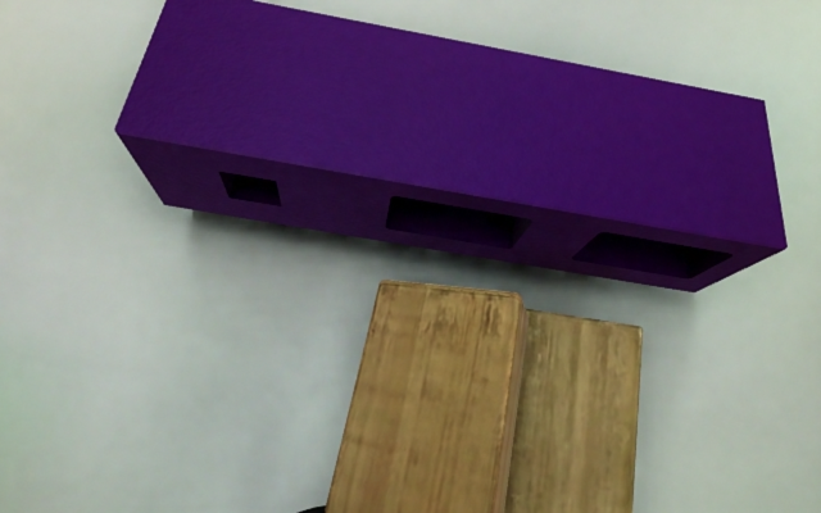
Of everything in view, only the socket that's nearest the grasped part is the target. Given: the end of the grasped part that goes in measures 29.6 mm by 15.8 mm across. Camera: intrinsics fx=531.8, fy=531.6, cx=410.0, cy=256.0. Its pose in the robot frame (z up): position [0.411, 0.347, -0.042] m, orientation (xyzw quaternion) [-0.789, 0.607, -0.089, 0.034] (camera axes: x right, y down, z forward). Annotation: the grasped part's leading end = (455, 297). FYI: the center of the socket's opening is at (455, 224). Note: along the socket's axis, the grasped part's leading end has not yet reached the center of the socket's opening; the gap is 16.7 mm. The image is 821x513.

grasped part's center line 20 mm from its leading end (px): (438, 392)
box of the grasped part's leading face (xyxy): [378, 277, 530, 316]
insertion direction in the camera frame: [0.12, -0.92, 0.37]
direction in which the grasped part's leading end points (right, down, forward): [0.20, -0.91, 0.35]
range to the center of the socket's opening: 11.9 cm
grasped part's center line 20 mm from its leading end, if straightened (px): (446, 393)
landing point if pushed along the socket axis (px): (462, 225)

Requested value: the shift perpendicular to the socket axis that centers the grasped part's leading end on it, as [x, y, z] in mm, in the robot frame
[-0.1, 1.6, 0.2]

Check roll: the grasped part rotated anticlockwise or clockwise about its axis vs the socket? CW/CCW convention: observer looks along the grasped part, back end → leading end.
anticlockwise

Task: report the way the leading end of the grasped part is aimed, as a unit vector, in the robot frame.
[0.98, 0.02, -0.18]

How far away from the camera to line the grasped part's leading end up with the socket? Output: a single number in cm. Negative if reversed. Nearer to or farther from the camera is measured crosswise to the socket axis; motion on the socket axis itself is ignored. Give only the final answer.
0.0

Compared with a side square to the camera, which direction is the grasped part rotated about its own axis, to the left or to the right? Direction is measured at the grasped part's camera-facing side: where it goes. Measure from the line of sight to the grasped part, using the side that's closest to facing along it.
left

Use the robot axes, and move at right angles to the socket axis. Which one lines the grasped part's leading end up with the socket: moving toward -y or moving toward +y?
+y

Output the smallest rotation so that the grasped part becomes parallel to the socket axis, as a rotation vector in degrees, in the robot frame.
[1, 2, 4]
